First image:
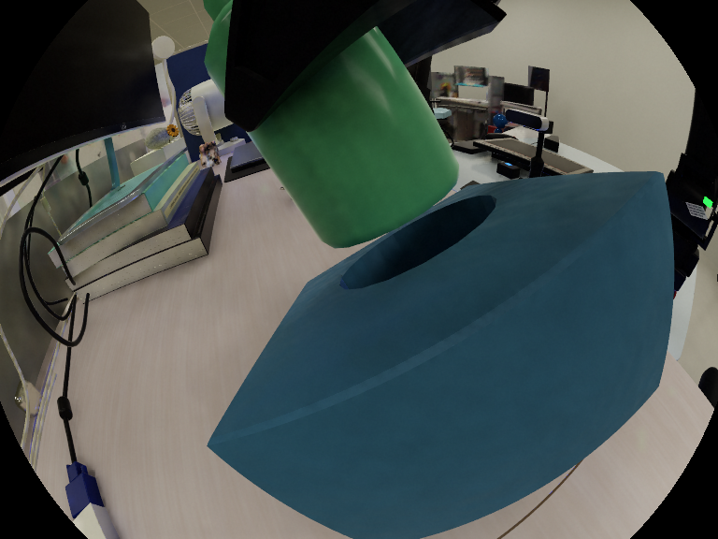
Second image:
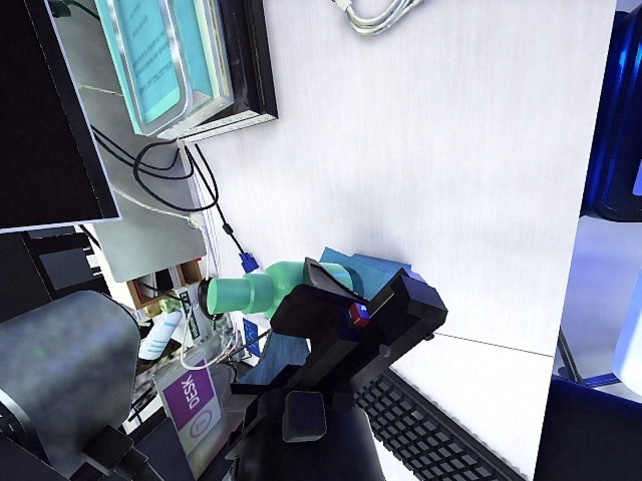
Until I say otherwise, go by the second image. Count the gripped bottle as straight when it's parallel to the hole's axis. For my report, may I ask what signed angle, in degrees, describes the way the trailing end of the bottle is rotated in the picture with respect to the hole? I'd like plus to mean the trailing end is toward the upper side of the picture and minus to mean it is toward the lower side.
-11°
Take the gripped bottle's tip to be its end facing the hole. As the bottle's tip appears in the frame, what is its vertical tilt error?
Tip tilted up
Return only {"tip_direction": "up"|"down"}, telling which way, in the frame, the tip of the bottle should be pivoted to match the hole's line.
{"tip_direction": "down"}
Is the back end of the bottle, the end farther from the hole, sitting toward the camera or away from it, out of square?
Away from it
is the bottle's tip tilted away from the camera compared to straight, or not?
no
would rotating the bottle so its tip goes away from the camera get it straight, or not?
yes
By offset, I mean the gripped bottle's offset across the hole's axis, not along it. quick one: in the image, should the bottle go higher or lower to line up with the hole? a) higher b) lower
b
